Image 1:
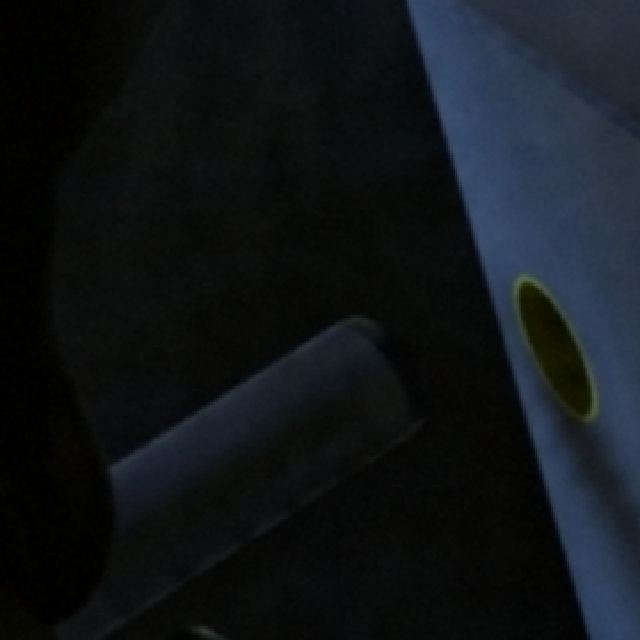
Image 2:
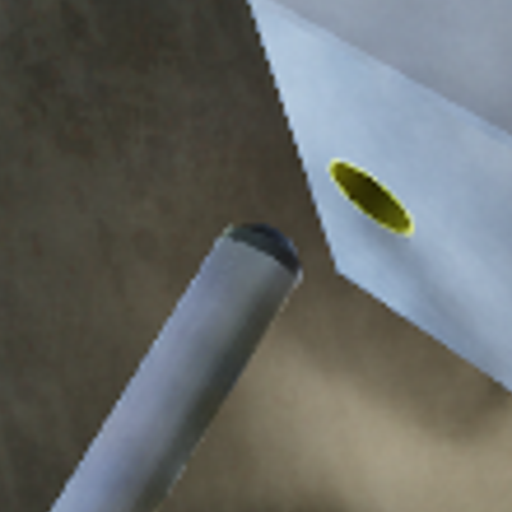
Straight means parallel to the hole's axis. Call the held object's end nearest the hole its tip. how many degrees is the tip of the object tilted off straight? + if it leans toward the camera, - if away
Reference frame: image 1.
-10.4°

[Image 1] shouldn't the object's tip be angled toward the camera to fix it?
yes

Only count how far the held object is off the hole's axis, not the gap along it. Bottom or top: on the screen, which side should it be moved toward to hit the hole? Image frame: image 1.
bottom

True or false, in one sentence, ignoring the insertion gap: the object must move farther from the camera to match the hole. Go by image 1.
False, it must not move farther from the camera.

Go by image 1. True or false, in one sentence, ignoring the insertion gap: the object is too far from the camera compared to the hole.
True, it is too far from the camera.

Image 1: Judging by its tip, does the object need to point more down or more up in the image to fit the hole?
down

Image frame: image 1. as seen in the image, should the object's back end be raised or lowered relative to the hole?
it should be raised.

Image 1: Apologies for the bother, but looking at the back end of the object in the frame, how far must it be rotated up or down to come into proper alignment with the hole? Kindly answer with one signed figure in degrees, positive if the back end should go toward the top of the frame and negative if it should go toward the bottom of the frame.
+6.5°
